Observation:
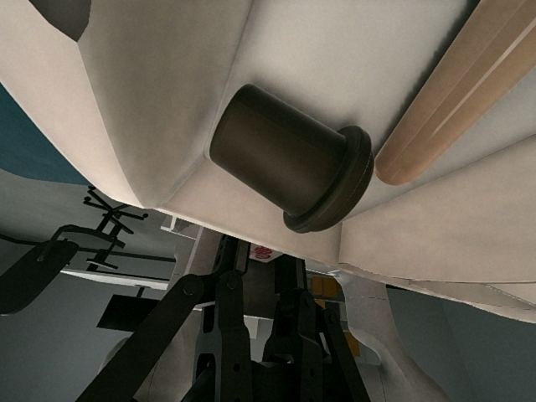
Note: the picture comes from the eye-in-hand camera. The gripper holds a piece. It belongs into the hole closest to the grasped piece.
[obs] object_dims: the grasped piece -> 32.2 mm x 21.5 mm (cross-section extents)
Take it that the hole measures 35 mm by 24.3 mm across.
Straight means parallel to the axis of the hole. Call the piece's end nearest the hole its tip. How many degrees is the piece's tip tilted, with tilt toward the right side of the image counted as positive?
-4.8°
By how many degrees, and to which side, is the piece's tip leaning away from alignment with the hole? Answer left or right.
4.8 degrees, left
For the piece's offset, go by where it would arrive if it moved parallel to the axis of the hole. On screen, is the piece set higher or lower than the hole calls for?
lower
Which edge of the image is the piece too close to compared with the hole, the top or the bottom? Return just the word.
bottom
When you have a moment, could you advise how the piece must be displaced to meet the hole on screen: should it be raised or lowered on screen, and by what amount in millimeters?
Raised, 1.3 mm
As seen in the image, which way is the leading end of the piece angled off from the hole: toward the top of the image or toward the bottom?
bottom
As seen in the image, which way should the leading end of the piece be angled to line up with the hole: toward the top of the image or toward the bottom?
top
